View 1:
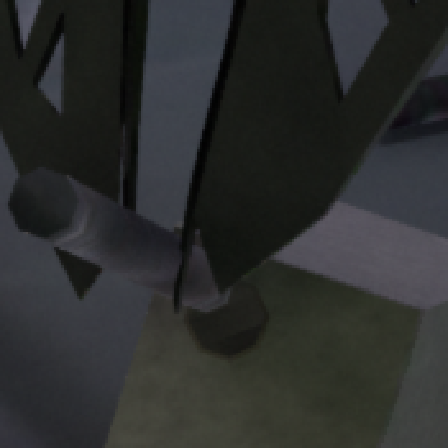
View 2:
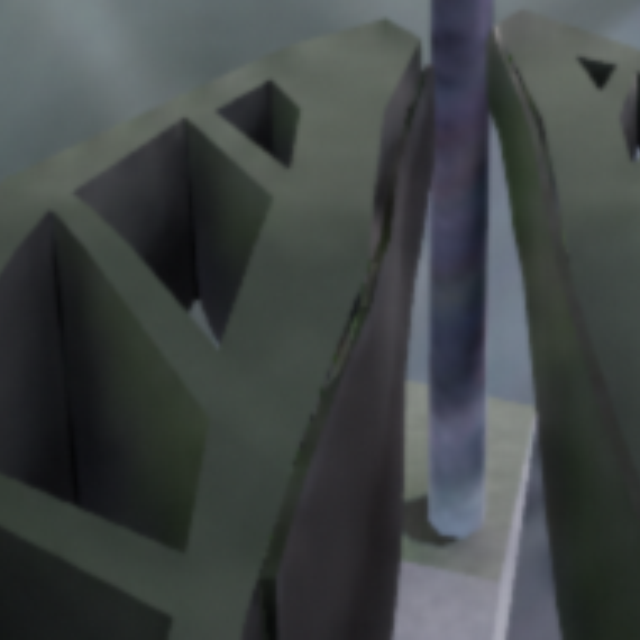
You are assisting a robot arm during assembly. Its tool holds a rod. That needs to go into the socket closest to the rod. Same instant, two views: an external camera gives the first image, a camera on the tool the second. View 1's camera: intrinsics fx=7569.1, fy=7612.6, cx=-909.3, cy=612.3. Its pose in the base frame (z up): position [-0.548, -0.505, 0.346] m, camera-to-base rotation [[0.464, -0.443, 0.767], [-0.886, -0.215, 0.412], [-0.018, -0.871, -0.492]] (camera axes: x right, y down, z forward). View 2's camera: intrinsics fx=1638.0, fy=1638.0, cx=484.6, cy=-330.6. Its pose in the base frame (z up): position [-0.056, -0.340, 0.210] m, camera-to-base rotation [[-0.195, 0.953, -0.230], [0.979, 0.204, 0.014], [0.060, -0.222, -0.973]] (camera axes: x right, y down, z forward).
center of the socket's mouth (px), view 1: (226, 318)
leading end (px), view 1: (204, 283)
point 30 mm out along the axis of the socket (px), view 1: (139, 351)
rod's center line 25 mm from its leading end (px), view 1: (173, 267)
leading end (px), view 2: (457, 515)
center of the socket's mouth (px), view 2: (433, 520)
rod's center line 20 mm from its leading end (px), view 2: (459, 307)
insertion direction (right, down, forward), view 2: [-0.12, 0.98, 0.13]
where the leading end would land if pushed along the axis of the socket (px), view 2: (453, 545)
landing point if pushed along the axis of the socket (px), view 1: (212, 280)

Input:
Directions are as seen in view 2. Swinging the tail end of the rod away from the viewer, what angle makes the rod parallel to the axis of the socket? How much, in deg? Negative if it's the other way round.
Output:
9

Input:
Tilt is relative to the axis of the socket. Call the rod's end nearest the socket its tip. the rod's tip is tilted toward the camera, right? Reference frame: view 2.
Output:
no

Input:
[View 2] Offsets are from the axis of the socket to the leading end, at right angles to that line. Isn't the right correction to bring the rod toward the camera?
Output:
No

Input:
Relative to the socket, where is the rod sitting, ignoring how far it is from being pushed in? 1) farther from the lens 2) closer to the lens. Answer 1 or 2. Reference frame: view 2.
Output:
2

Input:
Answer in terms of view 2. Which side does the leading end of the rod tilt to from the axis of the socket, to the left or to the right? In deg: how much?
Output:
6° right

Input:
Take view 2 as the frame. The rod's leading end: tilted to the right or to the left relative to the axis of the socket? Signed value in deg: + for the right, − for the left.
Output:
6

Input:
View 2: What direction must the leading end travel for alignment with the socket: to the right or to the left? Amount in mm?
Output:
2 mm left

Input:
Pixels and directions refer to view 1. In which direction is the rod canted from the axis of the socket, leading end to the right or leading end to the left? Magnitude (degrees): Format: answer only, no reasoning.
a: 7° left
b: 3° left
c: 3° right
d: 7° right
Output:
a

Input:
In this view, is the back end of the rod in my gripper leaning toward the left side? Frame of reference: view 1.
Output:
No
